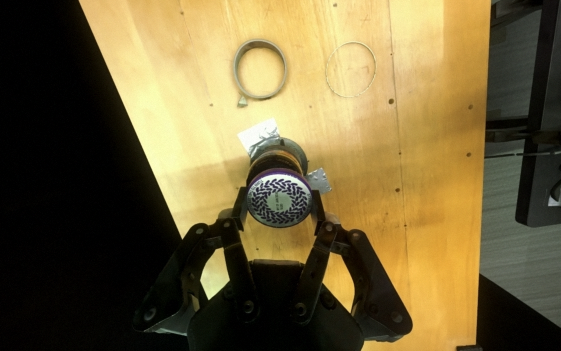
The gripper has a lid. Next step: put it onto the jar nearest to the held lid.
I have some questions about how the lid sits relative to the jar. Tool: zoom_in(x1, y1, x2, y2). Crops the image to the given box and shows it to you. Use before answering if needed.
zoom_in(220, 120, 350, 250)
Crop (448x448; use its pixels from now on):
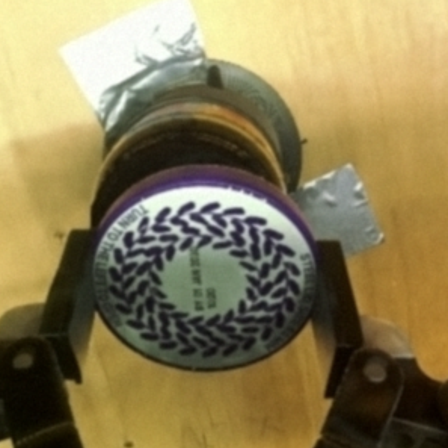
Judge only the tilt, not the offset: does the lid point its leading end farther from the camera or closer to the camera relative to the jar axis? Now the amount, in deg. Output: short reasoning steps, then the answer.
If it were straight, the lid would be seen about 21° from end-on
It's seen about 34° from end-on
Its tail end leans 34 - 21 = 13° farther from the camera, so its leading end points closer to the camera
Answer: closer, 13°
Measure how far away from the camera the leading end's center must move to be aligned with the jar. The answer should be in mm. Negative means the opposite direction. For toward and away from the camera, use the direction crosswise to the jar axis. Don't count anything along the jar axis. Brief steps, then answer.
Leading end at (204, 265), jar at (183, 238)
Gap along the axis ≈ 7.7 mm
Pushed straight on, it lands at (205, 256)
Its miss has a component of 14.9 px farther from the camera
Scale that way ≈ 3.09 px/mm
Offset = 14.9 / 3.09 = 4.8 mm
Answer: -4.8
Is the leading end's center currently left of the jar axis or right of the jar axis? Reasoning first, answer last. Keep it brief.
Leading end at (204, 265), jar at (183, 238)
Gap along the axis ≈ 7.7 mm
Pushed straight on, it lands at (205, 256)
Its miss has a component of 24.1 px right
Scale that way ≈ 3.25 px/mm
Offset = 24.1 / 3.25 = 7.4 mm
Answer: right
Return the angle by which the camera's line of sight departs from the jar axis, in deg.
19°
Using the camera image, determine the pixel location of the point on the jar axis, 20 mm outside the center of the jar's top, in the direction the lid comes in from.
(179, 261)
